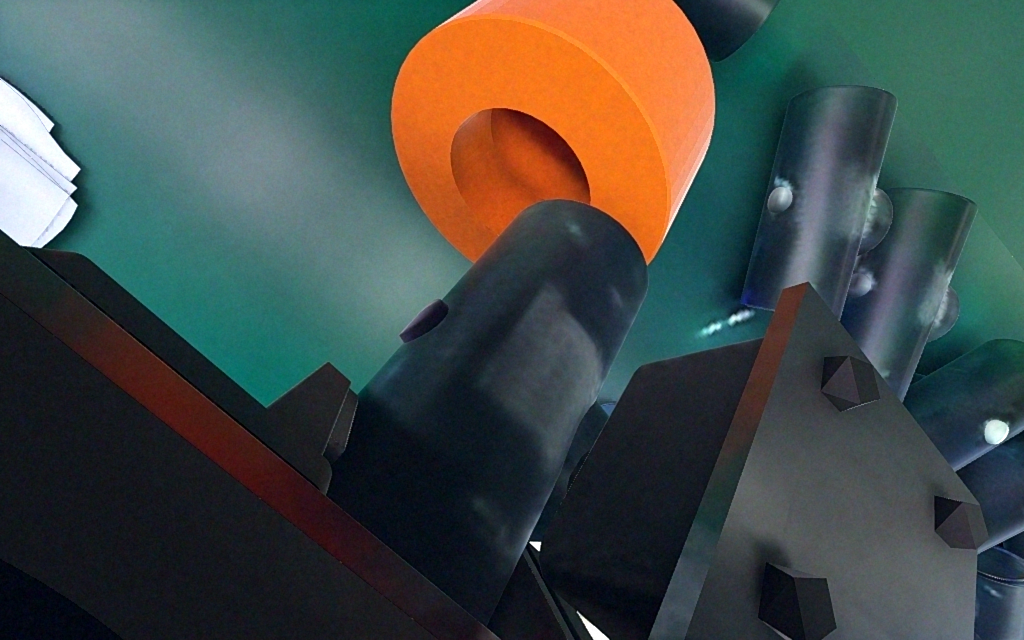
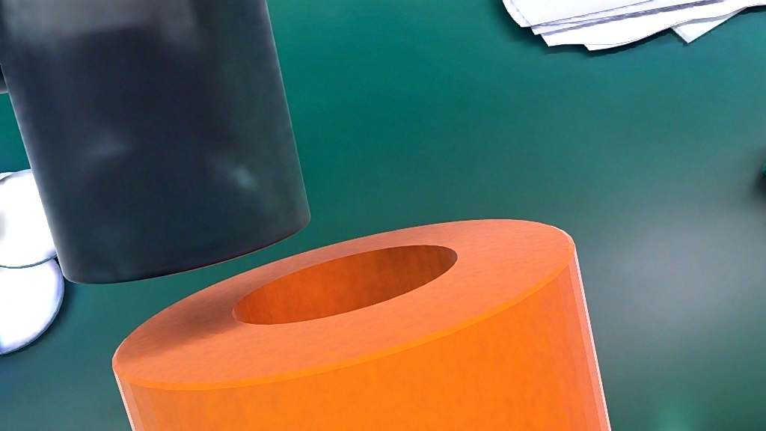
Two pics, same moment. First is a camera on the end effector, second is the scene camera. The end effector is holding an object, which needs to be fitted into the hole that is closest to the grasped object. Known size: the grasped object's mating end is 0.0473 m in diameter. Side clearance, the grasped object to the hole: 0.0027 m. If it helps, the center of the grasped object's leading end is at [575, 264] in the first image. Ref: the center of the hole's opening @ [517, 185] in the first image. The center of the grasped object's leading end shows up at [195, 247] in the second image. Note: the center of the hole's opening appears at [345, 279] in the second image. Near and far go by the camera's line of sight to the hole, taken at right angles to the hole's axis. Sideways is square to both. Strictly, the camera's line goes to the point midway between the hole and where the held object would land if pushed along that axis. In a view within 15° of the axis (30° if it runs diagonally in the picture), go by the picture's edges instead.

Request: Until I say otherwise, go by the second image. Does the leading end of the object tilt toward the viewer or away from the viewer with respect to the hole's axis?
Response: away
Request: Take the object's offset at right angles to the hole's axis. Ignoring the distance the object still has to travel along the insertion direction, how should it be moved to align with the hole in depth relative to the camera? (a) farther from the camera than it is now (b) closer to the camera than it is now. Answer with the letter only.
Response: a
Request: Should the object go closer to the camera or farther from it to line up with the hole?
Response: Farther
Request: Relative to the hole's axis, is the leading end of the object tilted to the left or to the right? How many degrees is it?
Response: left, 2.6 deg
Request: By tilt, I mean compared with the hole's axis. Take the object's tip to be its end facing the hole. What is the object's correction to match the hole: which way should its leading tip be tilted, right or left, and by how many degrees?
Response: Right, 2.6 degrees
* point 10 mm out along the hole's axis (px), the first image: [502, 202]
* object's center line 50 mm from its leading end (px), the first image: [498, 378]
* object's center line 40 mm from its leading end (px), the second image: [144, 42]
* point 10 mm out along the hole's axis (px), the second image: [334, 237]
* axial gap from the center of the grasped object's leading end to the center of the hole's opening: 17 mm
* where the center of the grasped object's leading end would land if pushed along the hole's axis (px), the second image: [219, 329]
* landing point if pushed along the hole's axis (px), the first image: [595, 231]
